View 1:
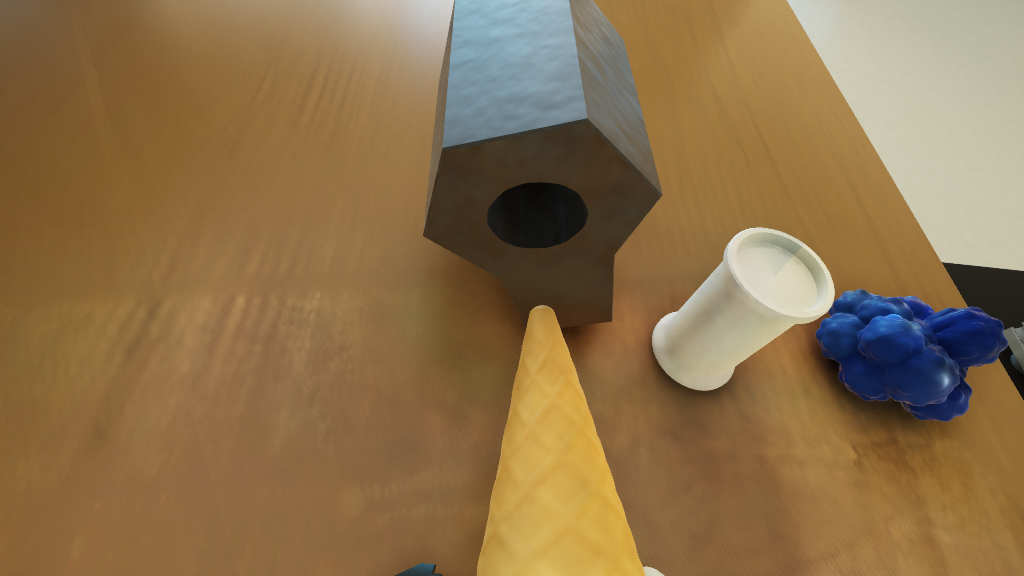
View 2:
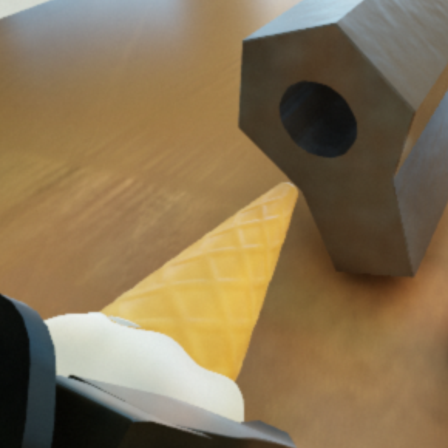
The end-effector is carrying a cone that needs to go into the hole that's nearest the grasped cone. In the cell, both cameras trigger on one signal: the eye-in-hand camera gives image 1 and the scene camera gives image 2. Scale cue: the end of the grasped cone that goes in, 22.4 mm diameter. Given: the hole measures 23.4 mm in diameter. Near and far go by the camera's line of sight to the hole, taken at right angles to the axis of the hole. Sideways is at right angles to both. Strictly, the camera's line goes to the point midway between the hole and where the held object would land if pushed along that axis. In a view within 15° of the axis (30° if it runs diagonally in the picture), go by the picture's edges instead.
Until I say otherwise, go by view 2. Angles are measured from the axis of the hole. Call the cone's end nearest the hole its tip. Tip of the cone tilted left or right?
Left
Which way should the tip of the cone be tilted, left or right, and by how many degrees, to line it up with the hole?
Right, 3 degrees
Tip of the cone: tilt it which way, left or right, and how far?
3° to the right
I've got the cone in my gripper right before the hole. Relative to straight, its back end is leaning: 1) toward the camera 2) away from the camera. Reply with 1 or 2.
2
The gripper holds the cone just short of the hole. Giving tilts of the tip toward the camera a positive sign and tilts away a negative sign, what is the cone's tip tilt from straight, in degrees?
+2°
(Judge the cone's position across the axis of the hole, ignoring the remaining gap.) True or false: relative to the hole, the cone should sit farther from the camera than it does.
False
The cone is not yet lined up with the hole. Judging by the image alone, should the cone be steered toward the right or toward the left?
Toward the left
